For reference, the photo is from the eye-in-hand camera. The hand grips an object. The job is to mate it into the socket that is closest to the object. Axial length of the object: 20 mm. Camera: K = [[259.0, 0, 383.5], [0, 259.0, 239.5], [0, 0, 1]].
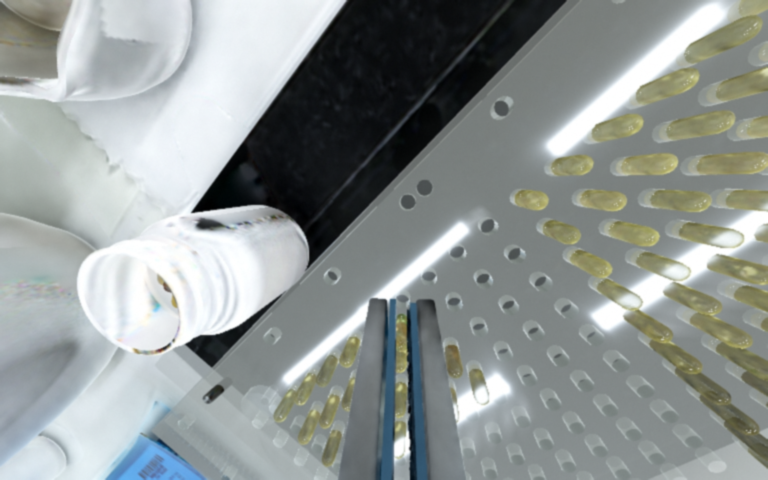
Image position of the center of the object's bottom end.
(401, 317)
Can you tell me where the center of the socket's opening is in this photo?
(402, 301)
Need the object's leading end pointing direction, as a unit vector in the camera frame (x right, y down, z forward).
[0.06, -0.24, 0.97]
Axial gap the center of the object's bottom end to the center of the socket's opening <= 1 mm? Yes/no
no
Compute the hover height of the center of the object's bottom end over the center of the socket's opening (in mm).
5.4
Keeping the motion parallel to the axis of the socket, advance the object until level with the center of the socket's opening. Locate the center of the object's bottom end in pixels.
(402, 310)
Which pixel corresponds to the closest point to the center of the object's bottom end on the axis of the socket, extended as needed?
(401, 307)
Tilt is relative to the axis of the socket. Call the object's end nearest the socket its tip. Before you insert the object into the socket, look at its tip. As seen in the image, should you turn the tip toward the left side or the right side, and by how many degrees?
The right side, 5 degrees
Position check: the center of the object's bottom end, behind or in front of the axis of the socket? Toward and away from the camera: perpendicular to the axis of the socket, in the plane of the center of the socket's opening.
behind
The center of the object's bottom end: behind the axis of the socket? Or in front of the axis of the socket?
behind
